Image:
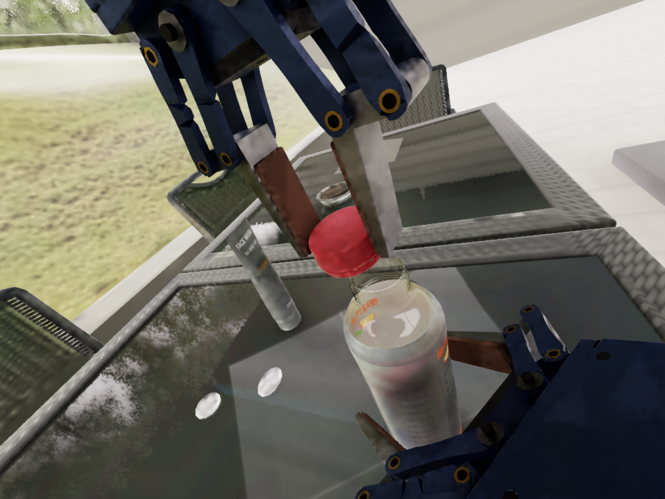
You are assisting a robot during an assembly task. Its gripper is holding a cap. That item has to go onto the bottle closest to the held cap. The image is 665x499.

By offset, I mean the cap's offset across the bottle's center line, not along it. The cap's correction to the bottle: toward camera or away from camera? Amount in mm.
Toward camera, 9.9 mm.
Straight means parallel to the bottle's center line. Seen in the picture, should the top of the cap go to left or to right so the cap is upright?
right
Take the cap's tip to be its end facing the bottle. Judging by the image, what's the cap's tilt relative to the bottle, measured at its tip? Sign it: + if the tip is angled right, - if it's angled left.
8°
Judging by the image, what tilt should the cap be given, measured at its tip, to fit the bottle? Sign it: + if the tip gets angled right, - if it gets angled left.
-8°
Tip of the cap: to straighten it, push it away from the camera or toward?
Toward
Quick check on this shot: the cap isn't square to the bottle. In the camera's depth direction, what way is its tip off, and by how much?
Away from the camera, 6°
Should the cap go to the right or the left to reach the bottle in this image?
The right
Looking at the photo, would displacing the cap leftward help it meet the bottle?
No
